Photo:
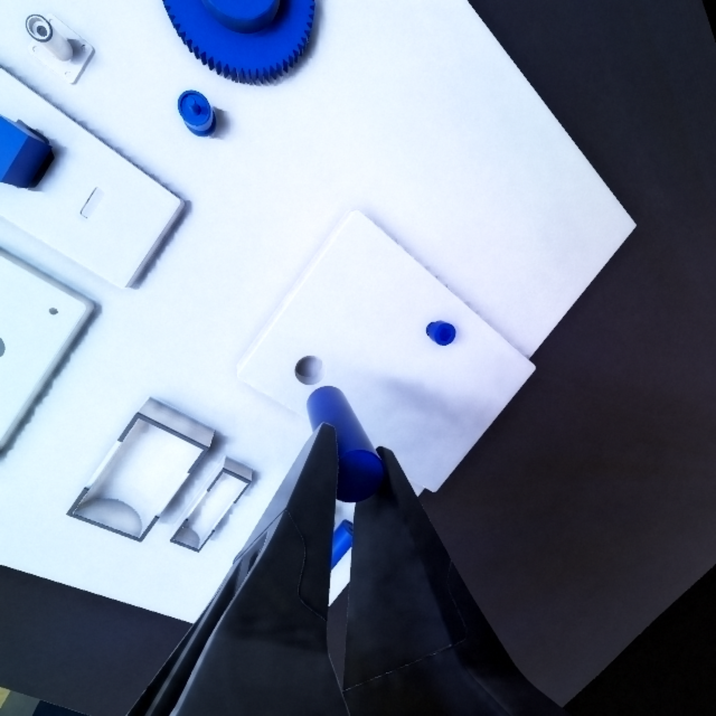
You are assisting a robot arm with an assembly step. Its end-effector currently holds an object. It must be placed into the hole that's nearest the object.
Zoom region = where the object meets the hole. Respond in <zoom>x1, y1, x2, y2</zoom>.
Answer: <zoom>180, 250, 430, 500</zoom>
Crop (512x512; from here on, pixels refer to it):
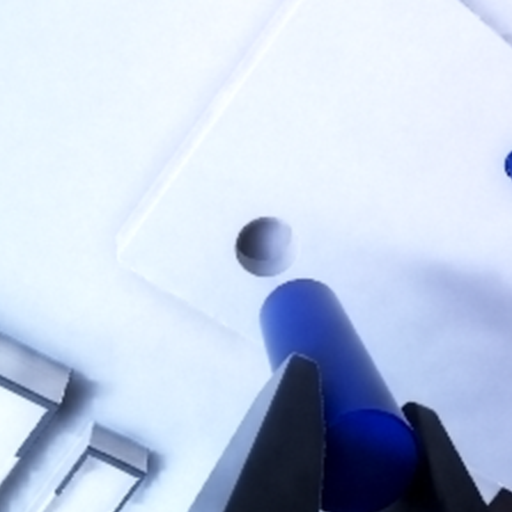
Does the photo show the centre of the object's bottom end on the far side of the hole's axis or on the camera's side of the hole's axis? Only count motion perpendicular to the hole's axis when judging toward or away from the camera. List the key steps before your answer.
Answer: Leading end at (300, 316), hole at (267, 247)
Gap along the axis ≈ 58.1 mm
Pushed straight in, it lands at (268, 229)
Its miss has a component of 16.9 px towards the camera
Scale that way ≈ 3.59 px/mm
Offset = 16.9 / 3.59 = 4.7 mm
Final answer: camera's side
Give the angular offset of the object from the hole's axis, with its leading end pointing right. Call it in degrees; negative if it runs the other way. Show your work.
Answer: Leading end at (300, 316)
30 mm back along its center line: (331, 394)
If it were straight, that would be at (329, 395)
The difference has a component of 2.9 px right
At about 6.64 px/mm, that's 2.9 / 6.64 = 0.4 mm
Its back end leans asin(0.4 / 30) = 1° that way, so its leading end points left
Final answer: -1
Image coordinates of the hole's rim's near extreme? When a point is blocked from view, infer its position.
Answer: (257, 218)
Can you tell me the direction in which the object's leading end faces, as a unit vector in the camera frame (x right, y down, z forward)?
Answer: [-0.24, -0.27, 0.93]
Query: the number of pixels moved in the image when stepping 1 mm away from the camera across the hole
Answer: 3.6
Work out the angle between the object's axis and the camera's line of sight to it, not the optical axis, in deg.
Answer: 25
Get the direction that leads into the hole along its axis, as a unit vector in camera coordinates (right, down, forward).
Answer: [-0.23, -0.28, 0.93]
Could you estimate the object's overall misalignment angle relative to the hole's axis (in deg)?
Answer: 1
